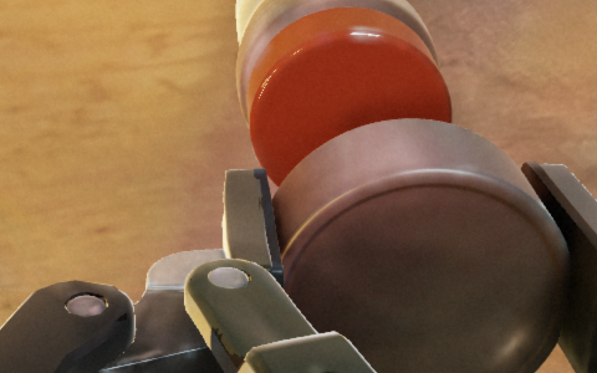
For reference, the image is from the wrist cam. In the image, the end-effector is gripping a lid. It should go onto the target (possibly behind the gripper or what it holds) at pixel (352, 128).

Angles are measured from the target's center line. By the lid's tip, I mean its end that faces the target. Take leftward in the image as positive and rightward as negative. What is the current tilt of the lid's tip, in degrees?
2°
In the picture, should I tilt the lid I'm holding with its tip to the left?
No
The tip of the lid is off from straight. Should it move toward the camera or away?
toward
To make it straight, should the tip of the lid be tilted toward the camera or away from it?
The tip should be tilted 4° toward the camera.
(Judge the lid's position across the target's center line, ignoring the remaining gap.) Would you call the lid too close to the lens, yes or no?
No
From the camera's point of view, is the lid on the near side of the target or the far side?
The far side.
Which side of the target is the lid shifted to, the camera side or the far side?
The far side, 9.2 mm.
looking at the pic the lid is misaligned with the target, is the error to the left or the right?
to the right
